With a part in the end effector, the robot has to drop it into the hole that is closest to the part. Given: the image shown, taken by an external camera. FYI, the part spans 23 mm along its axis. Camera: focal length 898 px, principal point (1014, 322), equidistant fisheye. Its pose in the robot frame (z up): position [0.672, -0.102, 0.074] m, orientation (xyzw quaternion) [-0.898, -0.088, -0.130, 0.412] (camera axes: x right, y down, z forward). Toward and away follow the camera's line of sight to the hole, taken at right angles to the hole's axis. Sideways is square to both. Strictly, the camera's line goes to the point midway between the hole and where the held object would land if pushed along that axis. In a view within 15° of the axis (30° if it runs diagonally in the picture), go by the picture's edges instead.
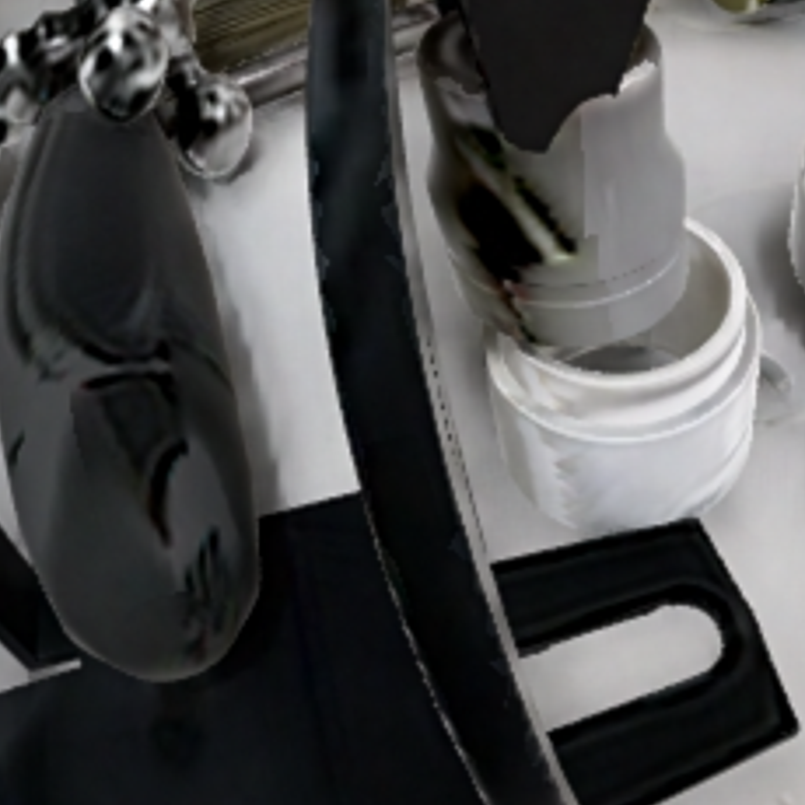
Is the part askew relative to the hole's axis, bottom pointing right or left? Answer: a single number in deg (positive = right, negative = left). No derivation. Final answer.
4

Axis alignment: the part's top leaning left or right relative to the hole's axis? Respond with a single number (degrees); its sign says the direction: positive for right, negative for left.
-4

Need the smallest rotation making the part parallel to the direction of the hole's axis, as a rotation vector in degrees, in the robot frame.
[-3, 3, 0]

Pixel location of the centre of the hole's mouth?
(618, 283)

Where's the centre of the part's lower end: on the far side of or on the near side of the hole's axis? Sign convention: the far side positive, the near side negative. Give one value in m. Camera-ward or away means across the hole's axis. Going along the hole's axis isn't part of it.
-0.0016

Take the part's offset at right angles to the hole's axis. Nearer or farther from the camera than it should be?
nearer

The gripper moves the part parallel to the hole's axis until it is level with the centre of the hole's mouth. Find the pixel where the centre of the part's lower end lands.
(570, 296)

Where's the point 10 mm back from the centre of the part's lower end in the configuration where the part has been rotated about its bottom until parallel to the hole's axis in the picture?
(569, 175)

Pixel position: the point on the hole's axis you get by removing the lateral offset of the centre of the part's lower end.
(619, 260)

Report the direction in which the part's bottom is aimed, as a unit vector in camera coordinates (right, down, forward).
[-0.25, 0.70, 0.67]

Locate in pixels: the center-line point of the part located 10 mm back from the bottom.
(561, 177)

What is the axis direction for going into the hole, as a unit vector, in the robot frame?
[0.00, 0.00, -1.00]

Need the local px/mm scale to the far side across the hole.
7.5

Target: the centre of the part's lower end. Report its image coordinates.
(570, 272)

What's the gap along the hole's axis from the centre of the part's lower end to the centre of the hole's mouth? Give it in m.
0.0027 m

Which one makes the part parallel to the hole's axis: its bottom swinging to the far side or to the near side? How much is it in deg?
Near side, 1°

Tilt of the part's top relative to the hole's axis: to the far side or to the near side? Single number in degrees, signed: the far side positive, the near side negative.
-1

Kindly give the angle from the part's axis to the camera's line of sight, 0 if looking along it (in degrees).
48°

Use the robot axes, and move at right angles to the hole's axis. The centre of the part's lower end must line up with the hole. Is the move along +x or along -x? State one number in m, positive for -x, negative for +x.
-0.0034

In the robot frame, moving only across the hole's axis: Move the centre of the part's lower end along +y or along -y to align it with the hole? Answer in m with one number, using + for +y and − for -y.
0.0032
